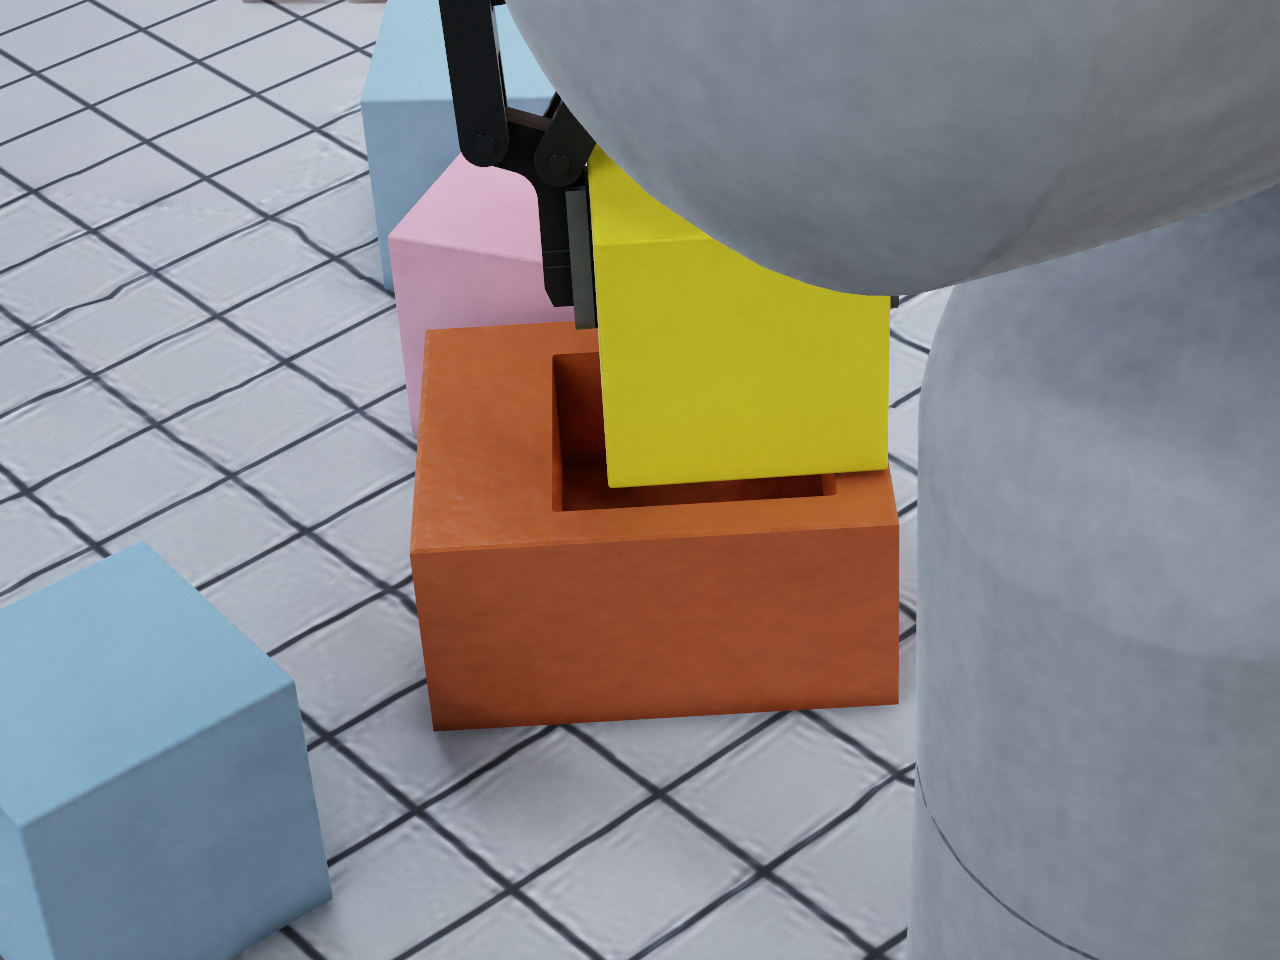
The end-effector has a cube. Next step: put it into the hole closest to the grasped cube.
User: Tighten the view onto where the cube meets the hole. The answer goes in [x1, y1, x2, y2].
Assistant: [350, 40, 1040, 730]
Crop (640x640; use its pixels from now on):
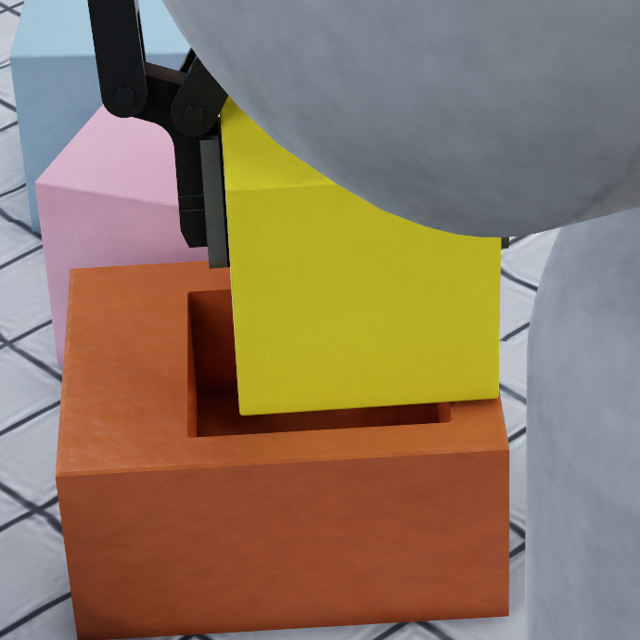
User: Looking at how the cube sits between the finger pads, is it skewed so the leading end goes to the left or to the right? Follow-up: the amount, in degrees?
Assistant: 0 degrees
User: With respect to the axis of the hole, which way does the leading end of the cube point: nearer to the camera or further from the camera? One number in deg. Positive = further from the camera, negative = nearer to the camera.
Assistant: -1
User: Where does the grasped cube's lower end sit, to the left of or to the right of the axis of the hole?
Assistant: Right
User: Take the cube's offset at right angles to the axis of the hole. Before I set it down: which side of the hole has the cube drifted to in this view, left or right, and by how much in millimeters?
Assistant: Right, 13 millimeters
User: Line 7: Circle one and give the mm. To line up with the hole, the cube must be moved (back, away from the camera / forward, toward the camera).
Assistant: Forward, toward the camera, 6 mm
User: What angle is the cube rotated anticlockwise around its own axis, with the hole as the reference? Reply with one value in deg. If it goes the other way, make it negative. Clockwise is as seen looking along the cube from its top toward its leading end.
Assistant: 1
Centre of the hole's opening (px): (314, 354)
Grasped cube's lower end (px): (359, 336)
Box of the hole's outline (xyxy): [187, 277, 452, 437]
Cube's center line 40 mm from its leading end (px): (355, 215)
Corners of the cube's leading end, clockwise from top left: (230, 278), (469, 261), (499, 400), (239, 417)
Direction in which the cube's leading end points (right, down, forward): [0.05, 0.81, 0.59]
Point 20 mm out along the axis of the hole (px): (311, 295)
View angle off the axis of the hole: 55 degrees
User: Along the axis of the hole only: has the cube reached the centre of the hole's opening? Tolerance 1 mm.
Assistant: Yes
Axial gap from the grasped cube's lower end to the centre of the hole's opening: 1 mm
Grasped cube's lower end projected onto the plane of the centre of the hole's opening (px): (359, 339)
